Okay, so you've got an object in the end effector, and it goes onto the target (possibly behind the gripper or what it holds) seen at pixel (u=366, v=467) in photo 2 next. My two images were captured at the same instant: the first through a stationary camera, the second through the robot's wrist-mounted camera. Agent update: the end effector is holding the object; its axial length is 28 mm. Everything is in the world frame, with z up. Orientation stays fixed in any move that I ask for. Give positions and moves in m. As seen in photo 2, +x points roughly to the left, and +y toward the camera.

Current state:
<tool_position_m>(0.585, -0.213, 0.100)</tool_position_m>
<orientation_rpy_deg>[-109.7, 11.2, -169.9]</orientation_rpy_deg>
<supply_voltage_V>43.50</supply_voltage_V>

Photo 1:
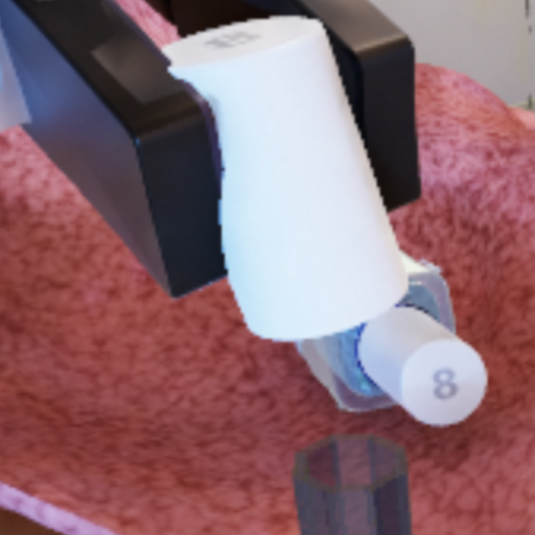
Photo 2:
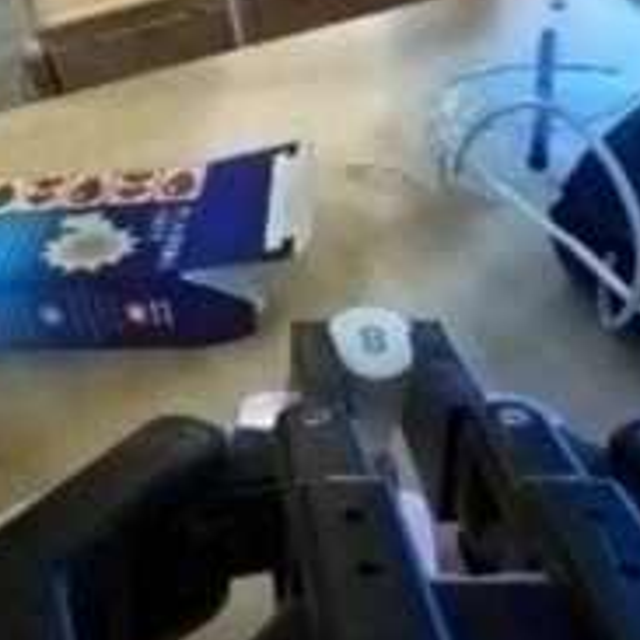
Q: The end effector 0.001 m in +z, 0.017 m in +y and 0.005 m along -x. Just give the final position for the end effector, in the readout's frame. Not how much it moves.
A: (0.580, -0.196, 0.101)
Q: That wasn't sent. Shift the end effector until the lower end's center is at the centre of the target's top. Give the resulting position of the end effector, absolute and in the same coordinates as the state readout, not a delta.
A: (0.585, -0.216, 0.081)
